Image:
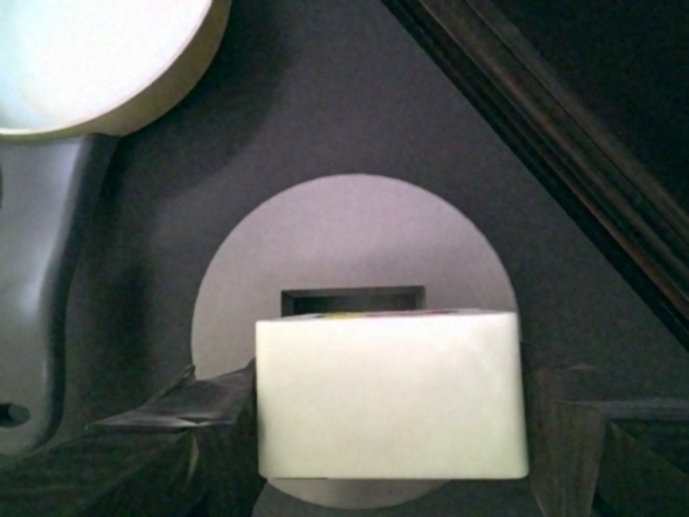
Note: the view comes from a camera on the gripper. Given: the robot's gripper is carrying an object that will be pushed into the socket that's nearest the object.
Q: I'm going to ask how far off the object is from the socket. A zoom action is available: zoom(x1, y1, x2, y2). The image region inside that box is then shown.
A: zoom(140, 137, 520, 517)
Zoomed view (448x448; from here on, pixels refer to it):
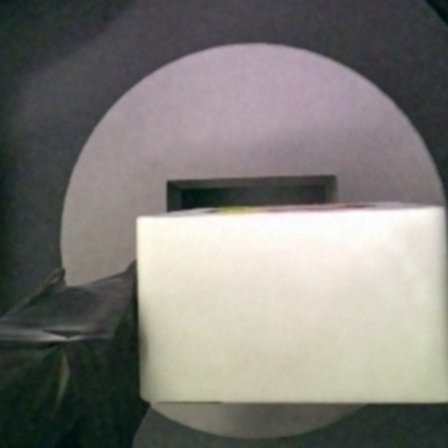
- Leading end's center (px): [297, 261]
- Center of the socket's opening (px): [252, 228]
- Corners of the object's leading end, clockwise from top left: [197, 208], [395, 201], [402, 318], [201, 320]
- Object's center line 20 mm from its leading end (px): [295, 280]
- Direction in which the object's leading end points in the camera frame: [0.12, 0.09, 0.99]

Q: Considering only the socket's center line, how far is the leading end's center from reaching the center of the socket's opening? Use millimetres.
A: Unclear from nearly end-on: about 16 to 29 mm. A look from the side would settle it.
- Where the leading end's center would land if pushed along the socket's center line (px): [291, 257]
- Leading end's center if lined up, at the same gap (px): [251, 227]

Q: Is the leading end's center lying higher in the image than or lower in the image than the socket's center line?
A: Lower

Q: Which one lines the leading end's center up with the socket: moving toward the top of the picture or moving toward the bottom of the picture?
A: Up

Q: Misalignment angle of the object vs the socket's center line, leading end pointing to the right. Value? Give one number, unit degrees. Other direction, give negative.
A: 5

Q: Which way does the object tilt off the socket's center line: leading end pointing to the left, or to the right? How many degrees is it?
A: 5° right

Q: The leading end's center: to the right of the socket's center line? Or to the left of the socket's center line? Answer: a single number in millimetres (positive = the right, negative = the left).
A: 8.4

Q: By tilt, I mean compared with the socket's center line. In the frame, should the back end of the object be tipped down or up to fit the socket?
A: up

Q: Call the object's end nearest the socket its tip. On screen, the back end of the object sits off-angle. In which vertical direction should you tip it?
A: Up
